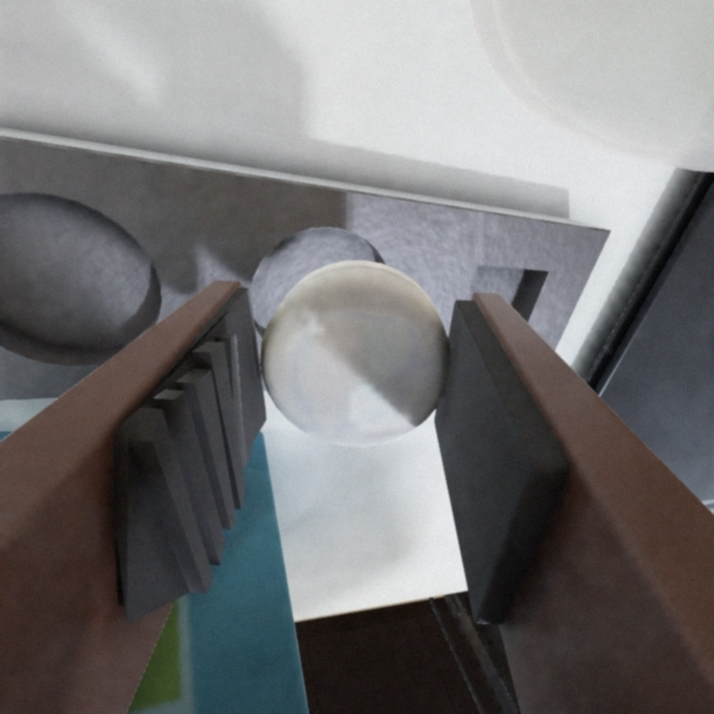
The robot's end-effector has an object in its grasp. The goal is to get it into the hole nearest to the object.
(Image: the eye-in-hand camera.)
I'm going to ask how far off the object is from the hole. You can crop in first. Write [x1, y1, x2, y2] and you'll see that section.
[170, 100, 560, 490]
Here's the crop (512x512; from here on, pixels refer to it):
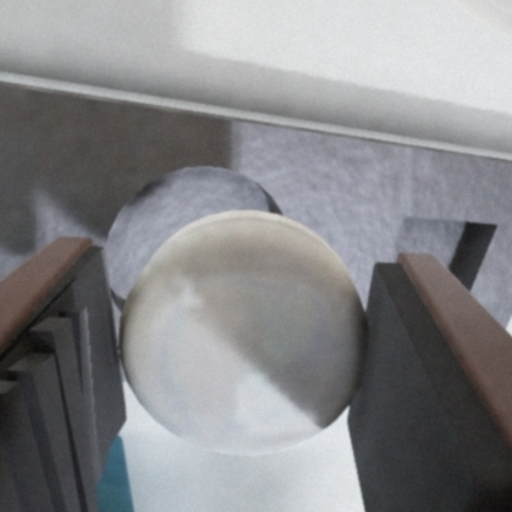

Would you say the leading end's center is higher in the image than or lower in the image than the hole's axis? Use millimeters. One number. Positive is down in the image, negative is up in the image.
-3
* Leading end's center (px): (246, 321)
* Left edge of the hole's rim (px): (104, 276)

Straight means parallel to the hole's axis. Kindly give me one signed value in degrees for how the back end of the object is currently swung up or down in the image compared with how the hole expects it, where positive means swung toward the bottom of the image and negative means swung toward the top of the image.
-8°

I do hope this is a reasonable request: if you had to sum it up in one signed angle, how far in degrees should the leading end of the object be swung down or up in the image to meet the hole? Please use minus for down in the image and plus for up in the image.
+8°
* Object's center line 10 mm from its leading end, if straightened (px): (269, 357)

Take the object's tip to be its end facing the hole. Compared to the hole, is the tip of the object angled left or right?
Right.

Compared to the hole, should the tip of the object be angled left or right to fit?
Left.
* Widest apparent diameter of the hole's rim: 190 px
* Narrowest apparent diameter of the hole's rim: 173 px
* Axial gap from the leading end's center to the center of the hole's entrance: 29 mm
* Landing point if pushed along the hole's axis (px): (199, 249)
